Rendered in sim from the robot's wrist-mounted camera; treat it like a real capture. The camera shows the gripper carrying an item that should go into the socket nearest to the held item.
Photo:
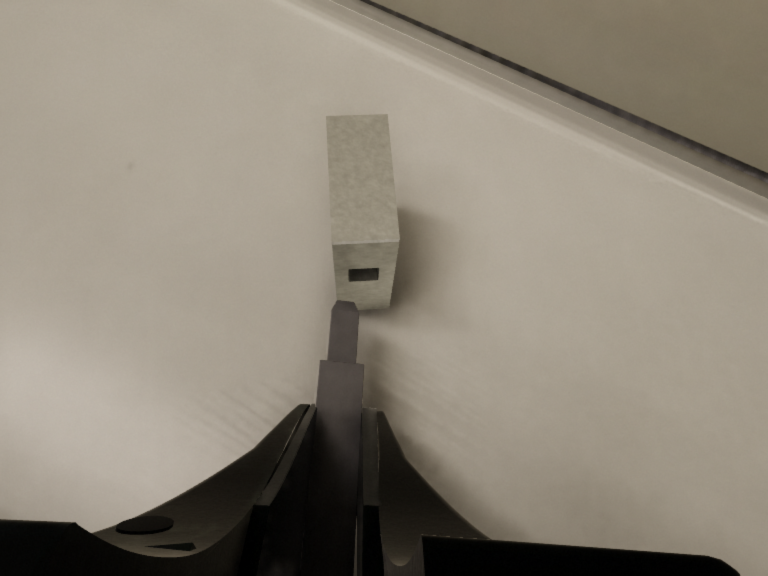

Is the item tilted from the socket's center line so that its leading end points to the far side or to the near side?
far side
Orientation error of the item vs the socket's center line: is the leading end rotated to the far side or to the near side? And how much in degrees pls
6 deg to the far side
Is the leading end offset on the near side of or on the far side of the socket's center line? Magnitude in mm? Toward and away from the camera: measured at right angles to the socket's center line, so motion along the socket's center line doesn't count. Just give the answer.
4.8 mm to the far side
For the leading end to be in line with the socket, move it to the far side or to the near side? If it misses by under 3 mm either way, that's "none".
near side
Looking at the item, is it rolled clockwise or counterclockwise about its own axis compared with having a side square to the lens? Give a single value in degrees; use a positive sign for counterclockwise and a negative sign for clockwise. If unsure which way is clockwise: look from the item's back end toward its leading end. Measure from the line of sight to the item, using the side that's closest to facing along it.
-5
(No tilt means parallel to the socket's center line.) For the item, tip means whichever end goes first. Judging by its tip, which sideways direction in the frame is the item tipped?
Right
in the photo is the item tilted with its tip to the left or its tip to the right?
right
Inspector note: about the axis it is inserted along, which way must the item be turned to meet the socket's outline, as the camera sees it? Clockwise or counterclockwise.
counterclockwise
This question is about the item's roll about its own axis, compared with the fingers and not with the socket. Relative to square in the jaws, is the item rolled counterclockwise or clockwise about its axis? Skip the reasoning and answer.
clockwise
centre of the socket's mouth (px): [363, 274]
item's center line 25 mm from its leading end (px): [338, 386]
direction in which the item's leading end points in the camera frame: [0.03, -0.88, 0.48]
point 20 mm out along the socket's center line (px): [368, 340]
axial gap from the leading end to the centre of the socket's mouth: 6.9 mm
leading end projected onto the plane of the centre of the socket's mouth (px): [343, 282]
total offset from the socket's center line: 7.7 mm
